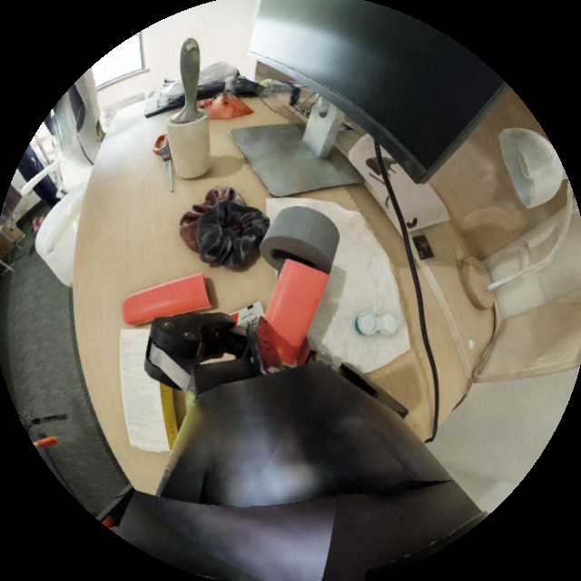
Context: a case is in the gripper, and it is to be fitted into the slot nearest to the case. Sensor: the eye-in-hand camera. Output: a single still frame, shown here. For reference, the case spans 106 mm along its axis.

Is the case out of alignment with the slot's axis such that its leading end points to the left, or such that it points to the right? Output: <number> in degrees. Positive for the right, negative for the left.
1.1

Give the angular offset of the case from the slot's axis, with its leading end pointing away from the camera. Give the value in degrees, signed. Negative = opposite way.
-12.8

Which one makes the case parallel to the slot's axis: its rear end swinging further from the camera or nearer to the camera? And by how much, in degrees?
12.8° nearer

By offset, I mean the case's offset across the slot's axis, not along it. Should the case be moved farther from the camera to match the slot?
Yes

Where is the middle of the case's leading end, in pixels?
(307, 268)

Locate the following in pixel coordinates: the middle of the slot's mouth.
(294, 261)

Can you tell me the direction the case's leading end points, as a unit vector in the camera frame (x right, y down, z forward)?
[0.37, -0.91, 0.16]

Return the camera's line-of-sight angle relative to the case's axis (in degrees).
73.1

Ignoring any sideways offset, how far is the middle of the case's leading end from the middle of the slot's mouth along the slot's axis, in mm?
4.6 mm

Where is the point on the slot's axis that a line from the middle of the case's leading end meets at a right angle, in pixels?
(292, 265)

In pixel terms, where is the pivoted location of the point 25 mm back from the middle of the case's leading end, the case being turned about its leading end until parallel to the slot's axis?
(299, 293)

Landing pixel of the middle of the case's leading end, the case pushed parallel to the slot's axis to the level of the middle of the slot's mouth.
(309, 264)

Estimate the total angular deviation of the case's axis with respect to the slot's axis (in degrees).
12.9
